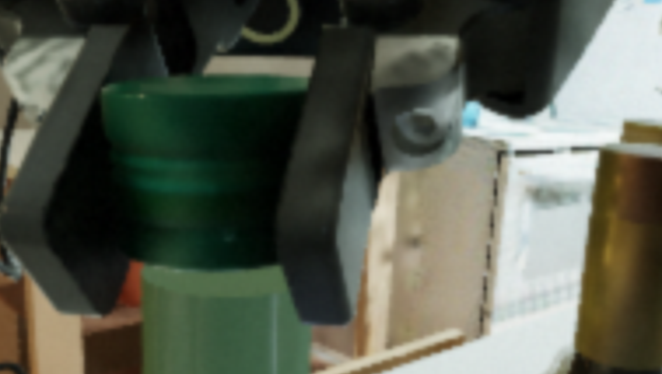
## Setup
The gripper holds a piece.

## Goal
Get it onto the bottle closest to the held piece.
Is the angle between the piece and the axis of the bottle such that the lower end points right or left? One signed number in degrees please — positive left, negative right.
-4

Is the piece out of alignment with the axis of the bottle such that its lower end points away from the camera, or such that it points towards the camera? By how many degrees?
1° away
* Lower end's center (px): [229, 241]
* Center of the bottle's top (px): [229, 269]
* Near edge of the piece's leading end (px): [228, 275]
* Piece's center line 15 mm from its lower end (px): [222, 140]
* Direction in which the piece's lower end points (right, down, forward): [0.00, 0.95, 0.30]

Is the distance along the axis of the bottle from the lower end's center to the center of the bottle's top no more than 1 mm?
No
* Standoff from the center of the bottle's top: 4 mm
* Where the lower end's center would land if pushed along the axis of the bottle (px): [228, 270]
